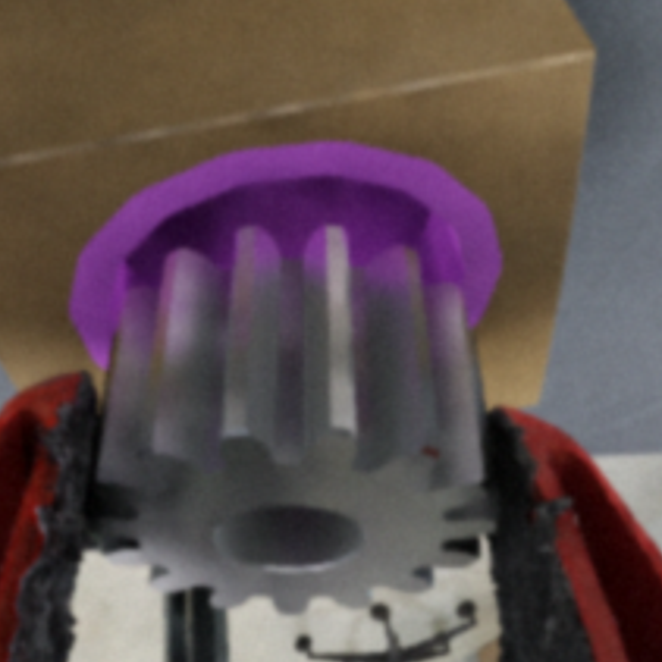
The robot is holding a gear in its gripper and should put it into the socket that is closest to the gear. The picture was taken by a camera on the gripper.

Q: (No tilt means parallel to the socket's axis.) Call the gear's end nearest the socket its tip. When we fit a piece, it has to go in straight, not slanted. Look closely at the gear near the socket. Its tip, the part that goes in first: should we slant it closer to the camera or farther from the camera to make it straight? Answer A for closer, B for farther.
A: A
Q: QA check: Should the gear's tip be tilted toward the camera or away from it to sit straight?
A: The tip should be tilted 4° toward the camera.
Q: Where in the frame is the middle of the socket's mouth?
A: (289, 304)
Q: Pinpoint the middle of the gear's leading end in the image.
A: (293, 350)
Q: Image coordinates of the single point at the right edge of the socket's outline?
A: (464, 274)
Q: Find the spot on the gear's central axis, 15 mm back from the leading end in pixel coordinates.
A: (292, 459)
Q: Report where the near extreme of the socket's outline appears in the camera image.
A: (270, 178)
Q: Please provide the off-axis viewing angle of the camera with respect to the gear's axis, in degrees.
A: 52°
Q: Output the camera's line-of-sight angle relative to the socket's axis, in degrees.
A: 53°
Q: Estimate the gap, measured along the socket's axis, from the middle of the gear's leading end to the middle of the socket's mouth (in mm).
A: 7.3 mm
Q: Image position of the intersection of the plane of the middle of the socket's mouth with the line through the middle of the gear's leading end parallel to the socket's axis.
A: (286, 301)
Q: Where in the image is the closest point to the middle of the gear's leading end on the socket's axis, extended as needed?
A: (297, 352)
